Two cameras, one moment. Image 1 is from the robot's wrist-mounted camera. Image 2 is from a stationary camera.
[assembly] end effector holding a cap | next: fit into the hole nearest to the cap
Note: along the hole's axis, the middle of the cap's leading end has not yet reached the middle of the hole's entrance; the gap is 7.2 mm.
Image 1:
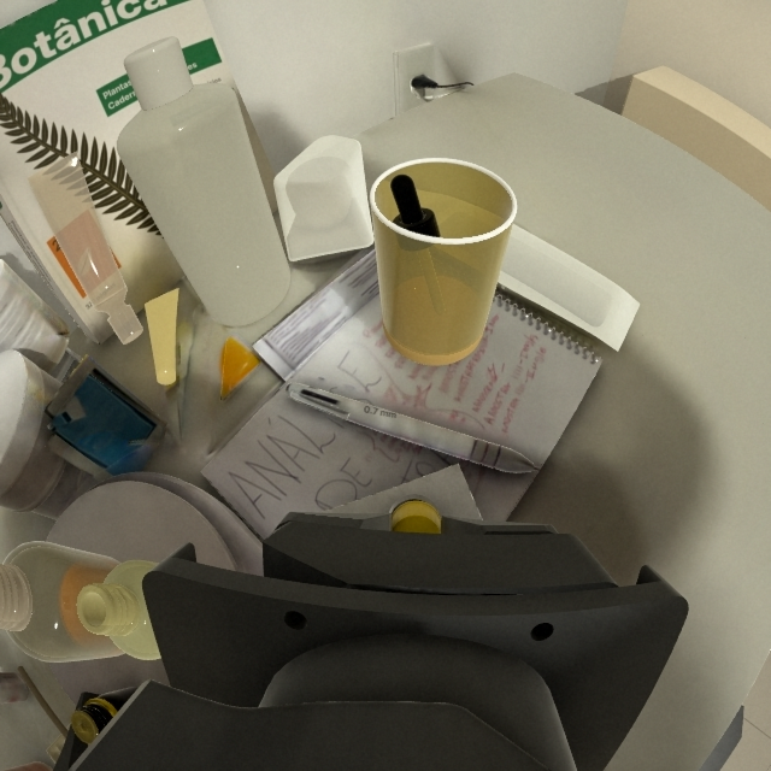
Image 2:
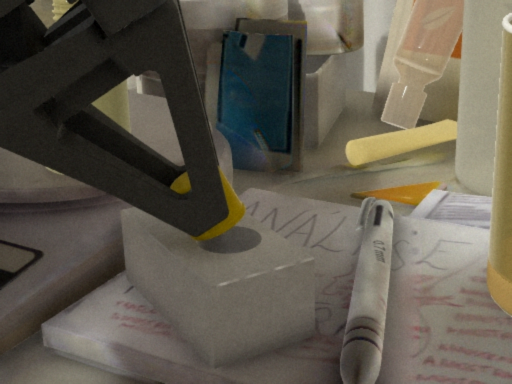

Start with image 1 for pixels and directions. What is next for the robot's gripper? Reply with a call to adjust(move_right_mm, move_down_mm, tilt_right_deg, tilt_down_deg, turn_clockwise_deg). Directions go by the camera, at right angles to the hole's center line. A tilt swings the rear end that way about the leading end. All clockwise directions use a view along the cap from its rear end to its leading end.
adjust(-0.4, -3.6, 2, -24, 0)
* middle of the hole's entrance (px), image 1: [414, 519]
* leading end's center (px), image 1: [415, 525]
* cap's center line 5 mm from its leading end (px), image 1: [415, 528]
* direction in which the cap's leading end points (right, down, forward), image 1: [0.07, 0.05, 1.00]
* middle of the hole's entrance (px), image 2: [229, 239]
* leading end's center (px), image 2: [218, 222]
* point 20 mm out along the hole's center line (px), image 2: [226, 186]
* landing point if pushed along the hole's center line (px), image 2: [219, 240]
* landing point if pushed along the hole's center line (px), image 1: [415, 527]
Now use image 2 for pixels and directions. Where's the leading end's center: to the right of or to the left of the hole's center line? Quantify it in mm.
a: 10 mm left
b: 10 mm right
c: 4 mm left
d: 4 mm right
c
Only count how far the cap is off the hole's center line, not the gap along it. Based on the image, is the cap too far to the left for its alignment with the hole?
Yes
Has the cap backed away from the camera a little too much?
No
